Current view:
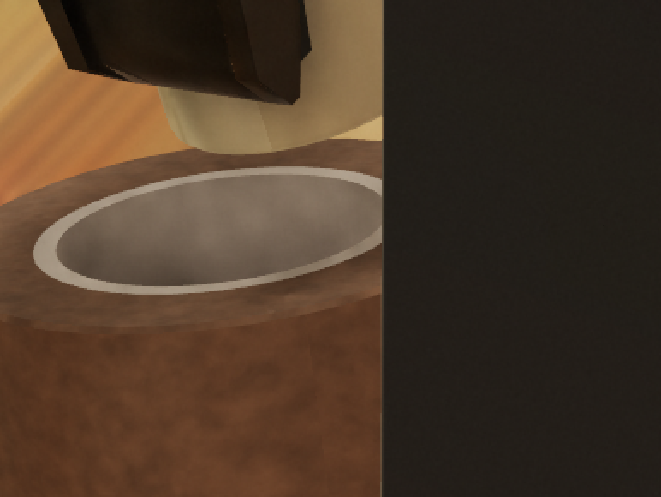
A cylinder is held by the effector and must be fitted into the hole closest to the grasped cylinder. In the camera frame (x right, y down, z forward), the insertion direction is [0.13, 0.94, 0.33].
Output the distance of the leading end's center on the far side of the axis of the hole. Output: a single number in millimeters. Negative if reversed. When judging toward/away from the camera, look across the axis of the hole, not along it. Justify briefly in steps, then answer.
Leading end at (308, 89), hole at (221, 229)
Gap along the axis ≈ 16.0 mm
Pushed straight in, it lands at (327, 238)
Its miss has a component of 23.4 px toward the camera
Scale that way ≈ 3.05 px/mm
Offset = 23.4 / 3.05 = 7.7 mm
=> -7.7
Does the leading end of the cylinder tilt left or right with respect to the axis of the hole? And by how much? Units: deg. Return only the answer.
9° right
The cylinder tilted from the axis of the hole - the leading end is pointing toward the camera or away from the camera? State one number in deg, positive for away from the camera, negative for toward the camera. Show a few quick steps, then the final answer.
If it were straight, the cylinder would be seen about 73° from end-on
It's seen about 67° from end-on
Its tail end leans 73 - 67 = 6° toward the camera, so its leading end points away from the camera
=> 6
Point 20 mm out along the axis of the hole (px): (196, 43)
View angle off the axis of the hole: 72°
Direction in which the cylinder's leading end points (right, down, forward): [0.28, 0.86, 0.42]
